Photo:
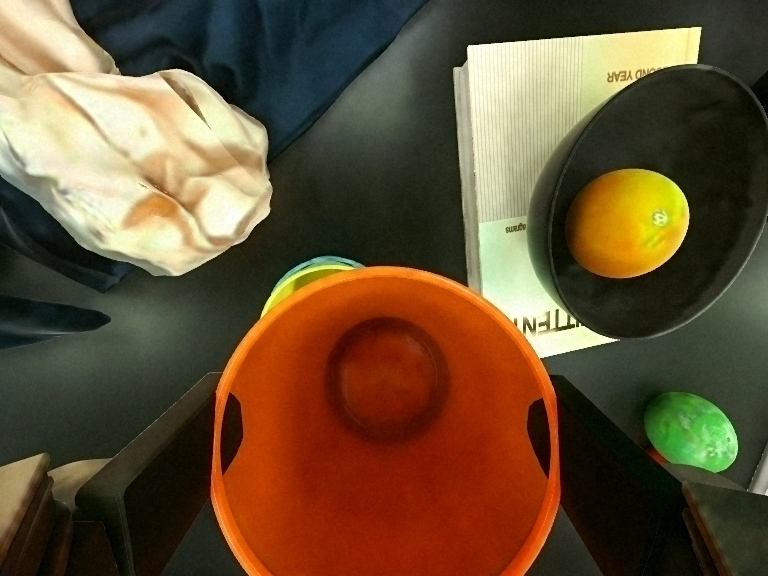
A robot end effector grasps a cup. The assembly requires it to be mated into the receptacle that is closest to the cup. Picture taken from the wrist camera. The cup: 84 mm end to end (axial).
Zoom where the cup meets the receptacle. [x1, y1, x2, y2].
[90, 126, 540, 576]
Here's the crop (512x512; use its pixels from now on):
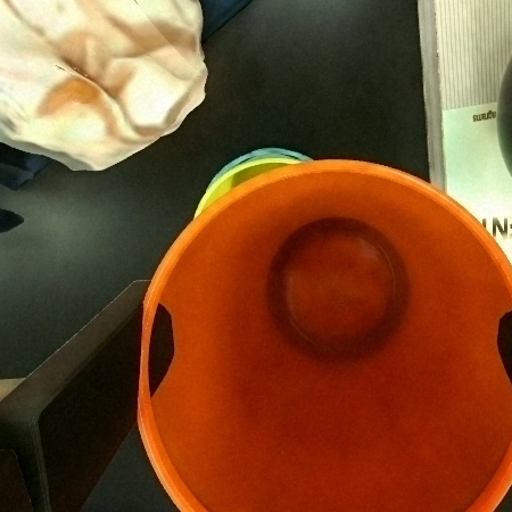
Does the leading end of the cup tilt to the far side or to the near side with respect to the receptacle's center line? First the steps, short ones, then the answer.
If it were straight, the cup would be seen about 31° from end-on
It's seen about 9° from end-on
Its tail end leans 31 - 9 = 22° to the near side, so its leading end points to the far side
Final answer: far side
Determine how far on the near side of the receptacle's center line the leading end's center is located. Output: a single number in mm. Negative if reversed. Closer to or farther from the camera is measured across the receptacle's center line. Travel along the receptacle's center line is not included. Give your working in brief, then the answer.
Leading end at (337, 286), receptacle at (276, 237)
Gap along the axis ≈ 33.8 mm
Pushed straight in, it lands at (324, 252)
Its miss has a component of 27.3 px to the far side
Scale that way ≈ 1.87 px/mm
Offset = 27.3 / 1.87 = 14.6 mm
Final answer: -14.6
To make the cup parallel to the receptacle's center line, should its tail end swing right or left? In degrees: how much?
7 degrees right
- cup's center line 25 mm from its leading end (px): (336, 298)
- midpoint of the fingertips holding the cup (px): (335, 300)
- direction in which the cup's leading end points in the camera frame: [0.01, 0.11, 0.99]
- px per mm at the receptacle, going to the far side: 1.9
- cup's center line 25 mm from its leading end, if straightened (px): (350, 321)
